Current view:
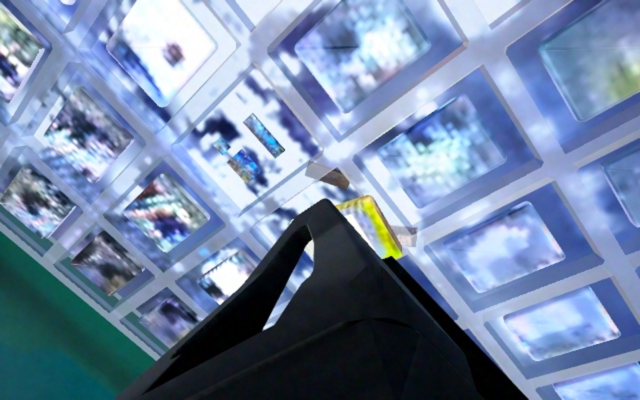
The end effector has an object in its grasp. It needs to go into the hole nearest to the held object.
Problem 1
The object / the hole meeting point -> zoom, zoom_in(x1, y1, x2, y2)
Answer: zoom_in(190, 50, 540, 400)
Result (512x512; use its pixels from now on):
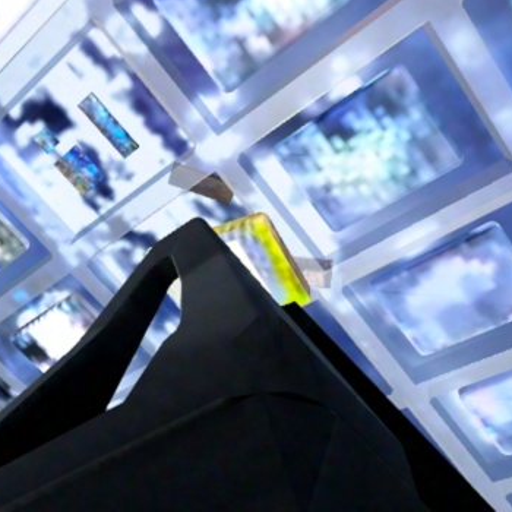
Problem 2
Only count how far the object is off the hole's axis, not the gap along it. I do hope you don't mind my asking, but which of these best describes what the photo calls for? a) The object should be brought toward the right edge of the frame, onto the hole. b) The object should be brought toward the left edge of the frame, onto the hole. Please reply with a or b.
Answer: b
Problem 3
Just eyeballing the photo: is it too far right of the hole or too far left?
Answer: It's too far right.
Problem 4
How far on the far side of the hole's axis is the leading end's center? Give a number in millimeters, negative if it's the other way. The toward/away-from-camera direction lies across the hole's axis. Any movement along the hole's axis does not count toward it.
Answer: -8.3
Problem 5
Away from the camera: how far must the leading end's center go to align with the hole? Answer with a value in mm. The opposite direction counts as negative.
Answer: 8.3
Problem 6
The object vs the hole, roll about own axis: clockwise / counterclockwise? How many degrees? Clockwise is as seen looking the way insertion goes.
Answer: 11° clockwise
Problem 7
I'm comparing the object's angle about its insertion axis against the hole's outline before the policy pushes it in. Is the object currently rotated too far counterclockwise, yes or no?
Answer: No.
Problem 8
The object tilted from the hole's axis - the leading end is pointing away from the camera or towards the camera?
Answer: towards
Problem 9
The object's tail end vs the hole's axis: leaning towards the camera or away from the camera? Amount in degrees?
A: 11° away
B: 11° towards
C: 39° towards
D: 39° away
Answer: A
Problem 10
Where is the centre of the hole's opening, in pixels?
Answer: (189, 271)
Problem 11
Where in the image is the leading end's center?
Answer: (228, 267)
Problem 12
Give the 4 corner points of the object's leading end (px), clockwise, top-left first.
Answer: (145, 247), (265, 207), (312, 288), (198, 315)
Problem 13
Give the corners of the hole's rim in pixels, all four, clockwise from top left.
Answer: (83, 263), (215, 170), (305, 281), (169, 353)
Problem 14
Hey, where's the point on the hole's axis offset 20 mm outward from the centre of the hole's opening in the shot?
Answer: (172, 320)
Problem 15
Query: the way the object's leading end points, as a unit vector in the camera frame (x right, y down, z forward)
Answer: [0.20, -0.62, 0.76]
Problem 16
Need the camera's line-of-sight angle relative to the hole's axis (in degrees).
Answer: 35
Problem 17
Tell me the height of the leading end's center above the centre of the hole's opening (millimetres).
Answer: 5.3
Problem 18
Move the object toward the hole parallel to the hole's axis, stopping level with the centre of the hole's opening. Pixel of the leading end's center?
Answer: (230, 256)
